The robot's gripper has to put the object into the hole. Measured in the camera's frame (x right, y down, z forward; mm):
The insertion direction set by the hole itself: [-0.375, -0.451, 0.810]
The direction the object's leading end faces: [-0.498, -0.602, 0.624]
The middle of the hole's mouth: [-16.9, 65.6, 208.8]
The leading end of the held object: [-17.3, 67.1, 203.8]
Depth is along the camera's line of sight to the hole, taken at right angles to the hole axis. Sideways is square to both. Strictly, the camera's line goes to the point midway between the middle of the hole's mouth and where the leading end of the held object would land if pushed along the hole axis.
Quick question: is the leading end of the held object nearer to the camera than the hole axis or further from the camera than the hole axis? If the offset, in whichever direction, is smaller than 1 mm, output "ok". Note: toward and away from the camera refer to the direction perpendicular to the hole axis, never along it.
nearer
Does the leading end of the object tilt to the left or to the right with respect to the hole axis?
left
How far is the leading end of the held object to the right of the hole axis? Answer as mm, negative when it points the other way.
-2.0
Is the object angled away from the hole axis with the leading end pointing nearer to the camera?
yes
